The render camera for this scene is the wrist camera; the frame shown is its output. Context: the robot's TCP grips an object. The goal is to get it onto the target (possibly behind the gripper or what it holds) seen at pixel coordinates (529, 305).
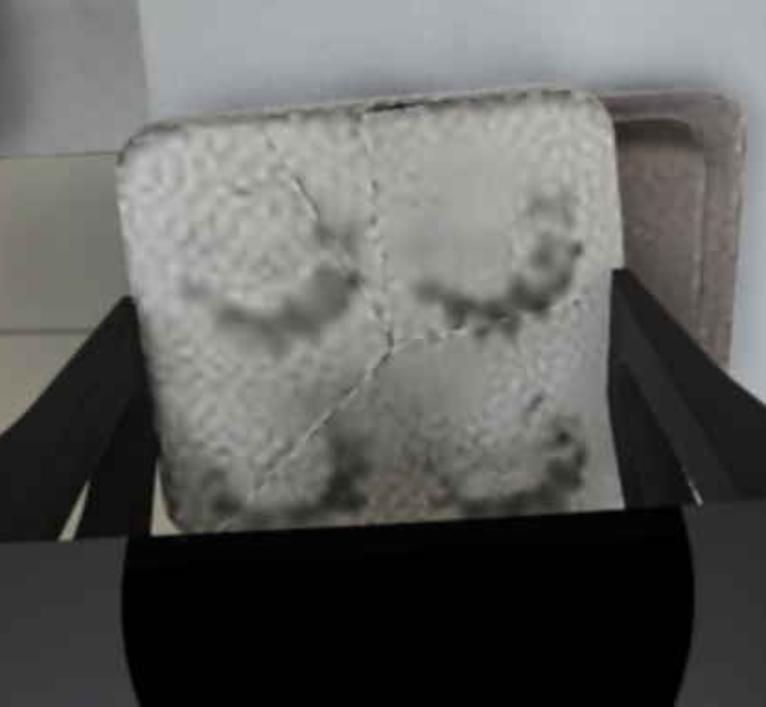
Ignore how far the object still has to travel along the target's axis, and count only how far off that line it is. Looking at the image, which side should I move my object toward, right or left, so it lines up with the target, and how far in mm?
Right, 26.0 mm
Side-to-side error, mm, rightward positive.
-26.0 mm
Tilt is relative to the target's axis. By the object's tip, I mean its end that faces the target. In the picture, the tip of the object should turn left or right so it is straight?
right
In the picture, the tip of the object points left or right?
left
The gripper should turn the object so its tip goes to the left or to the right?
So the tip goes to the right.
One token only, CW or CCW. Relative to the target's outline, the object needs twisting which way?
CW
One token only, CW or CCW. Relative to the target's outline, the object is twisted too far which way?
CCW
